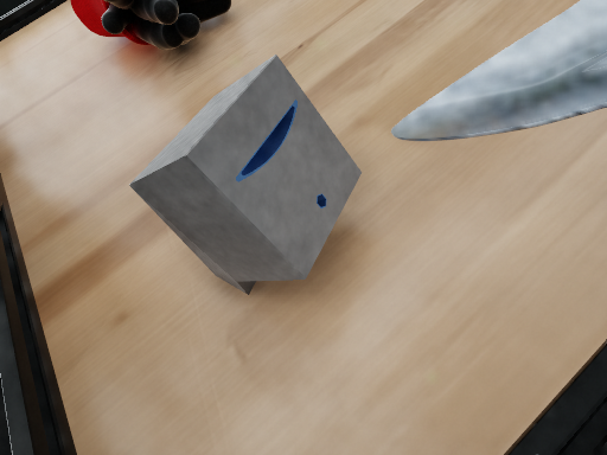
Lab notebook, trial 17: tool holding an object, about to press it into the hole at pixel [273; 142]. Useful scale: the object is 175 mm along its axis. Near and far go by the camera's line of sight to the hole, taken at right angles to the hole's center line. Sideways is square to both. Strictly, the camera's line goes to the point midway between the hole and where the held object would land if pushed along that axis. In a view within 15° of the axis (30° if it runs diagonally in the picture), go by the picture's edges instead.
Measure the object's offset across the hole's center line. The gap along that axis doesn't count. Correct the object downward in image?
No

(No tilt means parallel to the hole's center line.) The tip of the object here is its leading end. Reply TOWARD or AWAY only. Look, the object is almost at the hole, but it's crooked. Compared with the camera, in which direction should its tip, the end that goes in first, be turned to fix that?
TOWARD

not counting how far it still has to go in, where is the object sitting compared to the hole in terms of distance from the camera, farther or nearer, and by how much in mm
farther, 17.3 mm
